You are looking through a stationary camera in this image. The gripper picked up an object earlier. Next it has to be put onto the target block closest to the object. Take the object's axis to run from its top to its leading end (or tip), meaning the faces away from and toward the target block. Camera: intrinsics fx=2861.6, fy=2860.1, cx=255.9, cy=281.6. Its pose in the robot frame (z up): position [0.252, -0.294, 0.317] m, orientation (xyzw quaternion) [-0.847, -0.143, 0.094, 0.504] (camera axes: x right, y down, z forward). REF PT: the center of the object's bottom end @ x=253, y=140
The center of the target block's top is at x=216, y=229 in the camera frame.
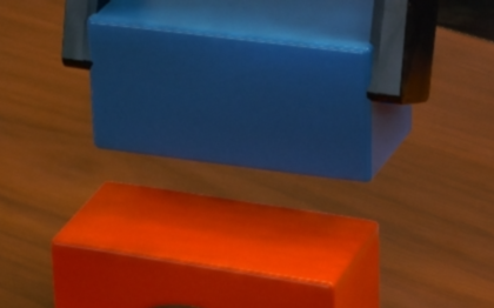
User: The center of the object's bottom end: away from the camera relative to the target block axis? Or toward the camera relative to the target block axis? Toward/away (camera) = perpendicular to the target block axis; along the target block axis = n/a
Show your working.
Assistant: Leading end at x=253, y=140, target block at x=216, y=229
Gap along the axis ≈ 10.3 mm
Pushed straight on, it lands at x=253, y=186
Its miss has a component of 42.8 px away from the camera
Scale that way ≈ 2.22 px/mm
Offset = 42.8 / 2.22 = 19.3 mm
Answer: away
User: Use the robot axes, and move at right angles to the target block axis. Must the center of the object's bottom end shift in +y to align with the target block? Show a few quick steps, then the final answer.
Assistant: Move right ≈ -7.8 mm, along [0.94, 0.35, 0.00]
Move away from the camera ≈ -19.3 mm, along [-0.35, 0.94, 0.00]
y: -7.8 × 0.35 + -19.3 × 0.94 = -20.9 mm
Answer: no
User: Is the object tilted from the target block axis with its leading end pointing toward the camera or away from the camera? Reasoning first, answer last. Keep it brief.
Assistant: If it were straight, the object would be seen about 64° from end-on
It's seen about 66° from end-on
Its top leans 66 - 64 = 2° away from the camera, so its leading end points toward the camera
Answer: toward
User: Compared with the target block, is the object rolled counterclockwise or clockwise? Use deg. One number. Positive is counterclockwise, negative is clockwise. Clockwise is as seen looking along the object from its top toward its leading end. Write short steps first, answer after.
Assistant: Across its leading end, its midline runs from x=118, y=124 to x=392, y=158
Matched to the target block, that would run from x=117, y=124 to x=393, y=157
So it's rolled about 1° clockwise
Answer: -1
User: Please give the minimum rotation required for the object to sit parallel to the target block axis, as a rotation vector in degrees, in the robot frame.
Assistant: [2, 1, 0]
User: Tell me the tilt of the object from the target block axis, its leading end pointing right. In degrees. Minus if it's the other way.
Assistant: 1
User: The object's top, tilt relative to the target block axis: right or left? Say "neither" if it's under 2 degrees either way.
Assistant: neither
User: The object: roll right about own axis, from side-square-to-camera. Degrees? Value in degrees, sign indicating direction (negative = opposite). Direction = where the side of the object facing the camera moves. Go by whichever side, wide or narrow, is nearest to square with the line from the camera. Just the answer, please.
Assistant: -21
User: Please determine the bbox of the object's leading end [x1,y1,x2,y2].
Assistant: [91, 98, 413, 185]
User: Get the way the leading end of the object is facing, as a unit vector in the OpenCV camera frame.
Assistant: [0.03, 0.90, 0.44]
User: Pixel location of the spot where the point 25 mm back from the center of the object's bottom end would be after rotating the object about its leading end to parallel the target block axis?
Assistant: x=251, y=27
